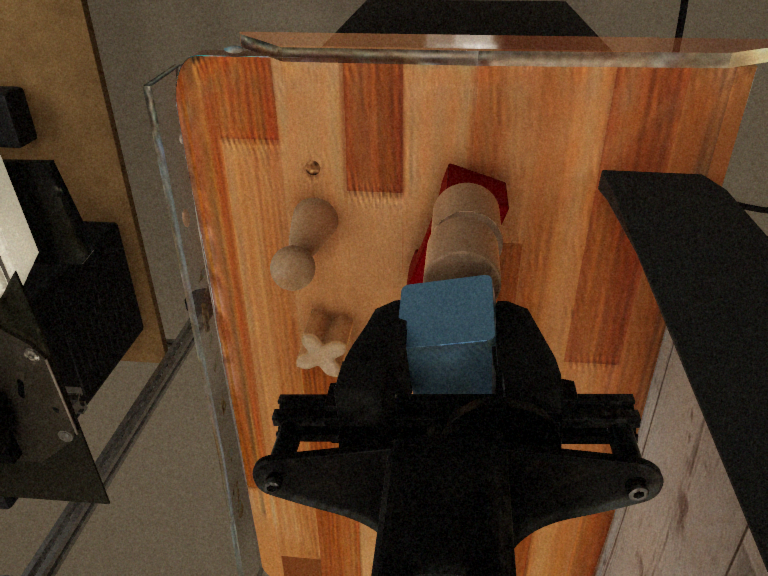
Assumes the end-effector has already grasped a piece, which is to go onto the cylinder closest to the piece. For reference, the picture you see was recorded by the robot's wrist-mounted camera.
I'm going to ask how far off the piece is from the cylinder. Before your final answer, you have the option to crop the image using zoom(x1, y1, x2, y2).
zoom(370, 220, 570, 420)
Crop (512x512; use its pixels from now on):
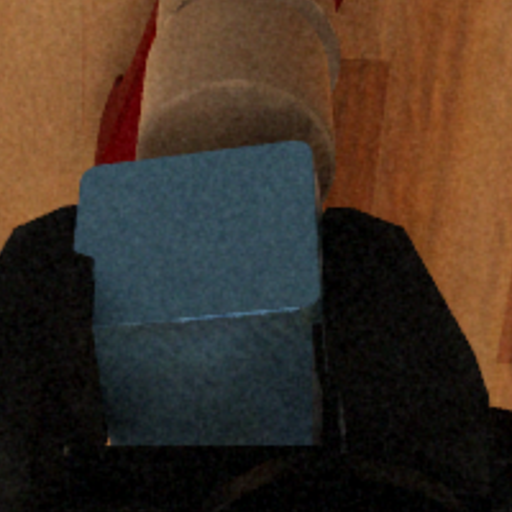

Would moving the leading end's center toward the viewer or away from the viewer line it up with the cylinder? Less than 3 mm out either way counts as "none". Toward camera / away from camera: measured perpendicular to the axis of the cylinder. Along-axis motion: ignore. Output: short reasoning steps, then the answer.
Leading end at (213, 230), cylinder at (235, 169)
Gap along the axis ≈ 15.8 mm
Pushed straight on, it lands at (215, 169)
Its miss has a component of 0.0 px away from the viewer
Scale that way ≈ 5.94 px/mm
Offset = 0.0 / 5.94 = 0.0 mm
So: none

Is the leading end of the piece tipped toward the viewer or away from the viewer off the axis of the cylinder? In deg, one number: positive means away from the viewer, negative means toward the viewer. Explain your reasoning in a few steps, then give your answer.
If it were straight, the piece would be seen about 34° from end-on
It's seen about 45° from end-on
Its back end leans 45 - 34 = 11° away from the viewer, so its leading end points toward the viewer
So: -11

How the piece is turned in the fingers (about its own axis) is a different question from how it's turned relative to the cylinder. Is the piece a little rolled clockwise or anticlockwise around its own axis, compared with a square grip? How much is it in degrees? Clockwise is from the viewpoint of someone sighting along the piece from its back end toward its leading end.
Anticlockwise, 8°

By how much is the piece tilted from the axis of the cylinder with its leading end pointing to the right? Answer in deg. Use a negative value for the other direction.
-1

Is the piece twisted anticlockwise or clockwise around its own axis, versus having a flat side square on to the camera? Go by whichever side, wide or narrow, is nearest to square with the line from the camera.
Anticlockwise
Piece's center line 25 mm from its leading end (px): (212, 373)
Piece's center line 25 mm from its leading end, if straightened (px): (209, 343)
